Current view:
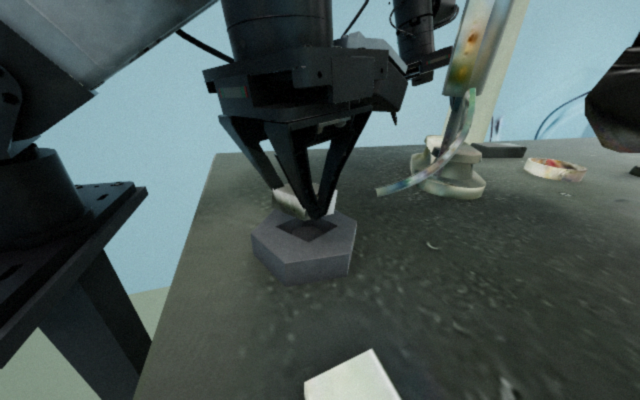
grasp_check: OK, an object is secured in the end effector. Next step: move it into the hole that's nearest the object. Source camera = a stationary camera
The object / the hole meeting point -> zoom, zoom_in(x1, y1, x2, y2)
zoom_in(230, 170, 350, 290)
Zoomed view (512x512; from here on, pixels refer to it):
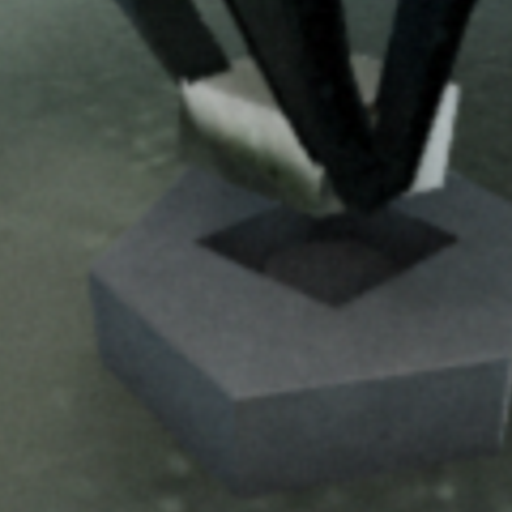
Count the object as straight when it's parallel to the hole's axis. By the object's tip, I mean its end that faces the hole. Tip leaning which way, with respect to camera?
Toward the camera.
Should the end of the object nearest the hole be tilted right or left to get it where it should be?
right
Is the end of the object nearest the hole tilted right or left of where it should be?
left
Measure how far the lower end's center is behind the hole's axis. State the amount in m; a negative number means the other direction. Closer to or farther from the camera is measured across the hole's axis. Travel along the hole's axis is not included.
-0.0061
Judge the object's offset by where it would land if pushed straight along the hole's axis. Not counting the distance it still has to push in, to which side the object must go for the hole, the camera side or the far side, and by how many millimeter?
To the far side, 6.1 mm.
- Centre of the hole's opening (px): (328, 240)
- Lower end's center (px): (311, 173)
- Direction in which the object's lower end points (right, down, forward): [-0.14, 0.94, 0.30]
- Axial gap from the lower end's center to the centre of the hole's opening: 0.0195 m
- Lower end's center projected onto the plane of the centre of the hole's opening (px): (311, 257)
